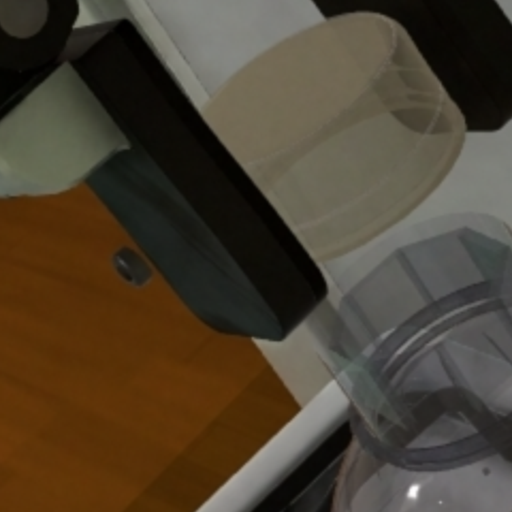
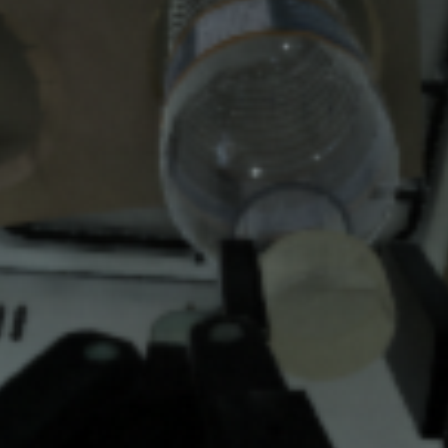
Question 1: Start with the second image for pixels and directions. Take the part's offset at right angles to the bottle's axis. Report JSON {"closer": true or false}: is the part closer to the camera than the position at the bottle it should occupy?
{"closer": true}
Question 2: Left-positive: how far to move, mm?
3.5 mm
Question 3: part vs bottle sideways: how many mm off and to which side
3.5 mm, right
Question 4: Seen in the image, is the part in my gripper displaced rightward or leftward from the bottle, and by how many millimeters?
Rightward, 3.5 mm
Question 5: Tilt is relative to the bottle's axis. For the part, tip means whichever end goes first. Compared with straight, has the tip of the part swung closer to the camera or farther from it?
farther
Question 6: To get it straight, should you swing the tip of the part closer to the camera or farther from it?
closer
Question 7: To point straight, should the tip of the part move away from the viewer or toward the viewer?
toward
